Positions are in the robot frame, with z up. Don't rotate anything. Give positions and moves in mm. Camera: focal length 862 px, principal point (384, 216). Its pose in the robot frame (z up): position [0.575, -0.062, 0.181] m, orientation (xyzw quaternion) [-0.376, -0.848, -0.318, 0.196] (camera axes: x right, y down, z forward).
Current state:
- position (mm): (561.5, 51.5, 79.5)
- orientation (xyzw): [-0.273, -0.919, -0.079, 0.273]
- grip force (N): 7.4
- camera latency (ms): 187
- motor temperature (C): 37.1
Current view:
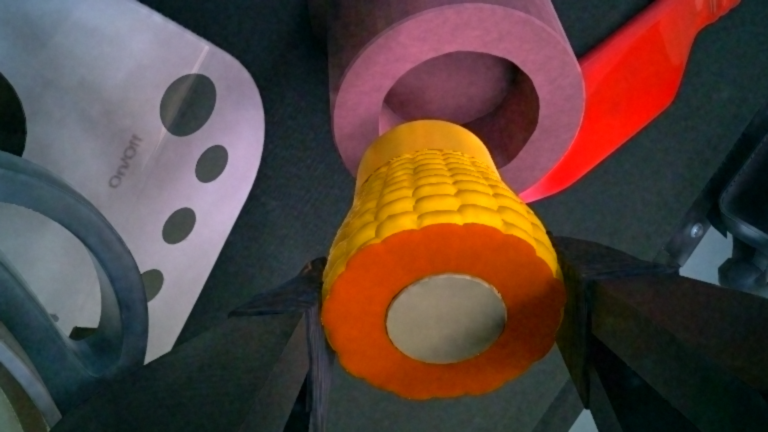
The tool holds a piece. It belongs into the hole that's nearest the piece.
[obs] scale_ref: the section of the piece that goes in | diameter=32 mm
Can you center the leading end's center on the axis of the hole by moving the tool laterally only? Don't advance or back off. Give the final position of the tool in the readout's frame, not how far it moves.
(555.0, 54.8, 84.2)
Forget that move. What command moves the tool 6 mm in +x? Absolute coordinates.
(567.5, 51.5, 79.5)
